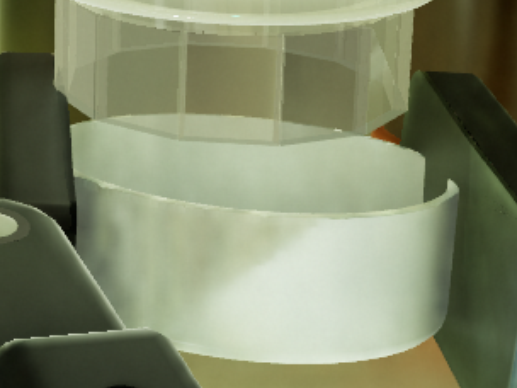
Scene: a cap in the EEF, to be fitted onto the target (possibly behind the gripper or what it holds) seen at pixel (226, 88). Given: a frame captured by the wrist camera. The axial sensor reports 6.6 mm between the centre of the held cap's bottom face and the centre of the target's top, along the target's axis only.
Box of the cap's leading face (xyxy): [43, 112, 460, 216]
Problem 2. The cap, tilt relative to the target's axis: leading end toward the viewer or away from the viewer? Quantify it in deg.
Away, 6 degrees
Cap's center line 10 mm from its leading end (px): (239, 255)
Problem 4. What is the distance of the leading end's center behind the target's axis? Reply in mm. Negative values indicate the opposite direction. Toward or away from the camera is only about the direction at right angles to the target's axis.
-2
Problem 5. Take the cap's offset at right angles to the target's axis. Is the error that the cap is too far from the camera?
No
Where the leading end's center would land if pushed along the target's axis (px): (248, 94)
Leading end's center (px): (246, 158)
